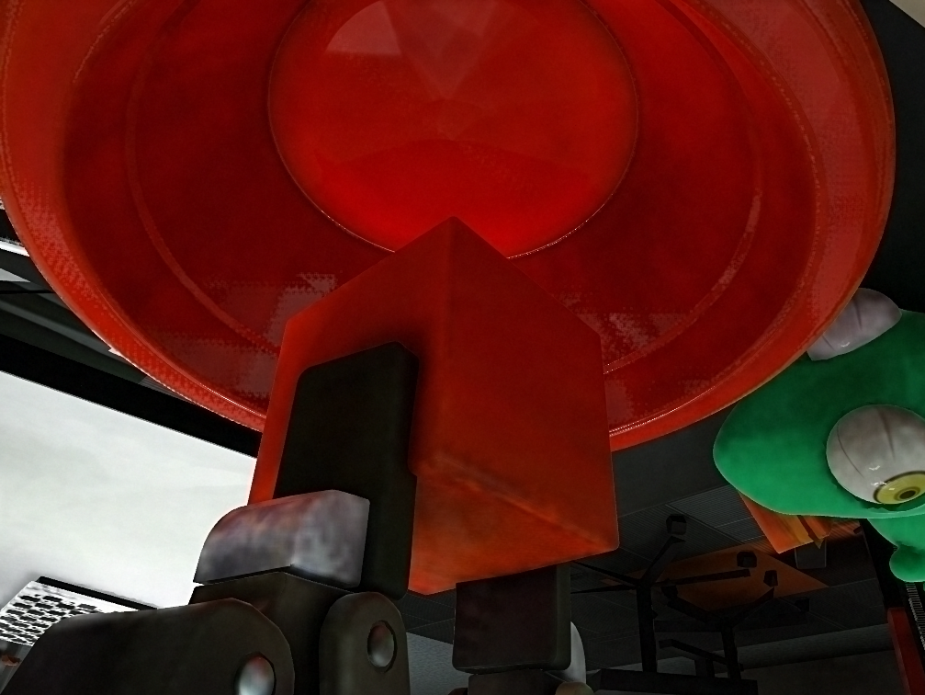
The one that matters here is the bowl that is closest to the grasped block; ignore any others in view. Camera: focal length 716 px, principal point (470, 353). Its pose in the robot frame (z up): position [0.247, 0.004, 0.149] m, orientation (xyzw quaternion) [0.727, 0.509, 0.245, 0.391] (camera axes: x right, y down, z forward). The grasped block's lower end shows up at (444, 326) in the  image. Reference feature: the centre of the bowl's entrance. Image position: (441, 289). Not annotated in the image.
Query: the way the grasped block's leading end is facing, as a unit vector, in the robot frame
[-0.01, -0.01, -1.00]
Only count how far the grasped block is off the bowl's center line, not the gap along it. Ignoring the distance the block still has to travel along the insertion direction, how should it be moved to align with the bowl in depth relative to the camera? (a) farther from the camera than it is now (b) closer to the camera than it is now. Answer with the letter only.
b
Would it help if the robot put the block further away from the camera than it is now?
No
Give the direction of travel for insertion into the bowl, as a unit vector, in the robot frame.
[0.00, 0.00, -1.00]
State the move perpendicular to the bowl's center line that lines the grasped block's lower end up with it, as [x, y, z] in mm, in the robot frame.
[-2.1, -0.4, 0.0]
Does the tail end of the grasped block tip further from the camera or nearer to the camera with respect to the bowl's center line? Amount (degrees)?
Further, 0.4°
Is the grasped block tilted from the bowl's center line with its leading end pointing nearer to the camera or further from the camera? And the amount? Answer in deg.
Nearer, 0.4°
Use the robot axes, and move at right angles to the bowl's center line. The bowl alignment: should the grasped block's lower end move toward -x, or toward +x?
-x
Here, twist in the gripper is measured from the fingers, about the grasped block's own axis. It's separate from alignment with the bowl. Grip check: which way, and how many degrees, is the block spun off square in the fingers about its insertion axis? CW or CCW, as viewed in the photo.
CCW 10.6°
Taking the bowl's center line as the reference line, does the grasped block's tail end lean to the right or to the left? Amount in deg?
Right, 0.8°
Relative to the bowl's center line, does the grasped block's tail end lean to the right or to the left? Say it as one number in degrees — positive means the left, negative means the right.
-0.8
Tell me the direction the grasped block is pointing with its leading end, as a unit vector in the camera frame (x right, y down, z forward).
[0.03, -0.82, 0.57]
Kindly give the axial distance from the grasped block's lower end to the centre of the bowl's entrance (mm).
8.4 mm
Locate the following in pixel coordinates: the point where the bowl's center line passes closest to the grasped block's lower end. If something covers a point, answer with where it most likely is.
(438, 320)
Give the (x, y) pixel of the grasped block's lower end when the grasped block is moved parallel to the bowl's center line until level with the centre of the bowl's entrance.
(446, 295)
